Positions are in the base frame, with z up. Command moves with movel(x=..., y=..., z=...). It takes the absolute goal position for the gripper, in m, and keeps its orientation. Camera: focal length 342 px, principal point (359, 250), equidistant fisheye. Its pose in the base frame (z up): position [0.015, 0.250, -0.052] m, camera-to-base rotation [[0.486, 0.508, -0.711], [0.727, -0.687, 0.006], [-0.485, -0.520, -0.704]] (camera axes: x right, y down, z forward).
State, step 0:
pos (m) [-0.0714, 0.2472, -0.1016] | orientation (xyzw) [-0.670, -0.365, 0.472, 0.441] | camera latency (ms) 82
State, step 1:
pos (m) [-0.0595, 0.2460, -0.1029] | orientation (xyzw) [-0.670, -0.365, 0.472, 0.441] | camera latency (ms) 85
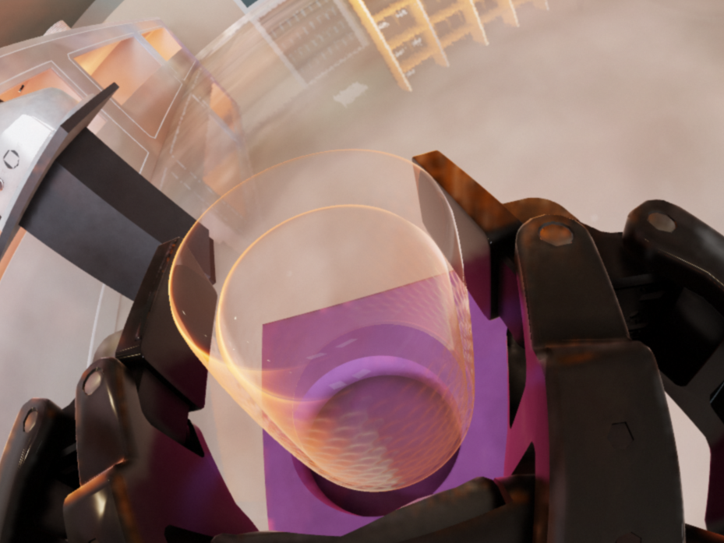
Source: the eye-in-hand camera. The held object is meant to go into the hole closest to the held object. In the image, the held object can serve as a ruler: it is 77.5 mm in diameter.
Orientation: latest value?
[-0.670, -0.365, 0.472, 0.441]
